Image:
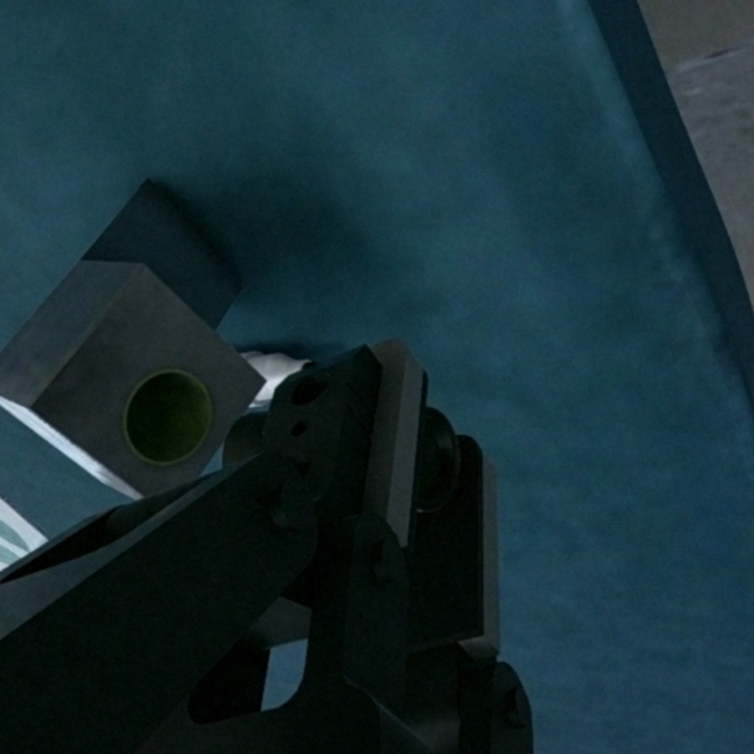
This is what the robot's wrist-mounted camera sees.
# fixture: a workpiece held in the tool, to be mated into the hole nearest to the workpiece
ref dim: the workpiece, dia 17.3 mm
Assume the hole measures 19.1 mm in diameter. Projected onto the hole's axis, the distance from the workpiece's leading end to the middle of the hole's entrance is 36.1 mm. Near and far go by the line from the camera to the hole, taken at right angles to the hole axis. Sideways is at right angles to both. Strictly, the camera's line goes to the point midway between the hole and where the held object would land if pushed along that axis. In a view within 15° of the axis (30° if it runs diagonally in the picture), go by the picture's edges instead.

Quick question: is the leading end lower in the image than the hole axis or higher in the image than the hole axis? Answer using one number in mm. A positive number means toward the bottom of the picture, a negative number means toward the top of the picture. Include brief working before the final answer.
Leading end at (257, 459), hole at (168, 417)
Gap along the axis ≈ 36.1 mm
Pushed straight in, it lands at (167, 426)
Its miss has a component of 9.6 px toward the bottom of the picture
Scale that way ≈ 4.78 px/mm
Offset = 9.6 / 4.78 = 2.0 mm
Answer: +2.0

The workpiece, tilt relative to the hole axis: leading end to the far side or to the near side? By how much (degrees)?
Near side, 6°

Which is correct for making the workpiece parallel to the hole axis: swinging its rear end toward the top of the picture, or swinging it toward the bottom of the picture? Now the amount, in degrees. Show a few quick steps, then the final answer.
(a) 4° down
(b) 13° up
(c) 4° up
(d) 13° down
Leading end at (257, 459)
30 mm back along its center line: (384, 458)
If it were straight, that would be at (360, 496)
The difference has a component of 43.9 px toward the top of the picture
At about 6.44 px/mm, that's 43.9 / 6.44 = 6.8 mm
Its rear end leans asin(6.8 / 30) = 13° that way, so its leading end points toward the bottom of the picture
Answer: d
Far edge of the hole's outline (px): (205, 430)
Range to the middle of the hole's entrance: 19.7 cm
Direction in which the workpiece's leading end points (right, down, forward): [-0.75, 0.11, 0.66]
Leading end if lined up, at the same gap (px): (259, 448)
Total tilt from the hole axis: 14°
